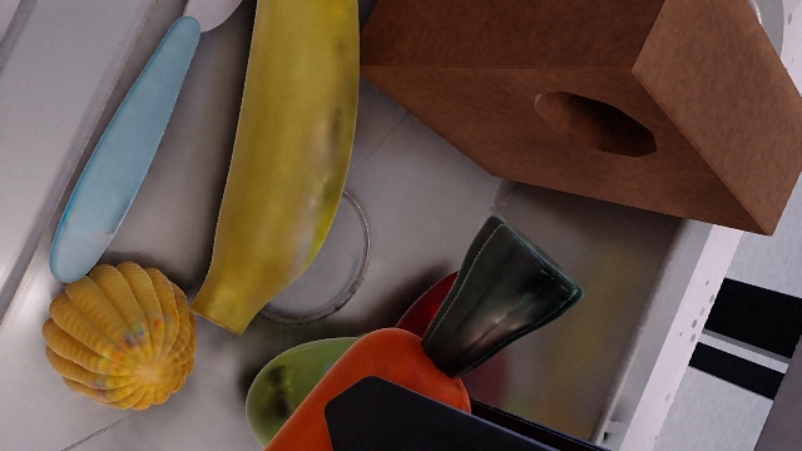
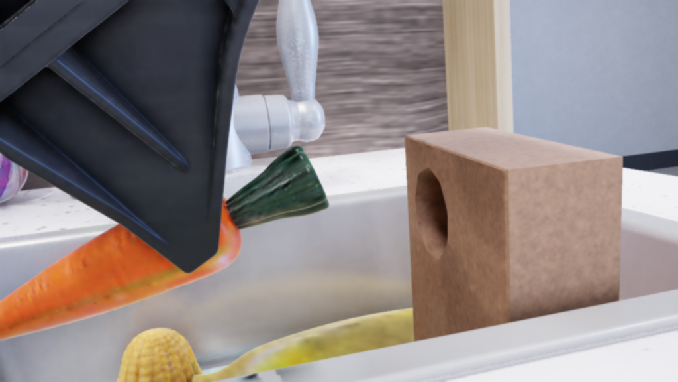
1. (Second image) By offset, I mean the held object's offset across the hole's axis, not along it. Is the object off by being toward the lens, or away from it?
Away from the lens, 10.5 mm.
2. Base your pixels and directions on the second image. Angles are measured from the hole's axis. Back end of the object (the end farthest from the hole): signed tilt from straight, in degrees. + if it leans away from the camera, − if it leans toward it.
10°
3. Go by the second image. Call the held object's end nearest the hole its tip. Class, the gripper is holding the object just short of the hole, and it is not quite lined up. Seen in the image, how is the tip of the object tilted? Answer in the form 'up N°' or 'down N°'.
up 18°
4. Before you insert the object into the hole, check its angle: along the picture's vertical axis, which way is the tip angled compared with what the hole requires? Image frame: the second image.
Up
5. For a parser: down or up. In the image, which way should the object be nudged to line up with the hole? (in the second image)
down
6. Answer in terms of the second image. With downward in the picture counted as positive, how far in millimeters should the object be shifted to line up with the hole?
+16.9 mm
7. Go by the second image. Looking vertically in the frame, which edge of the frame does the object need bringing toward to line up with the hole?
The bottom edge
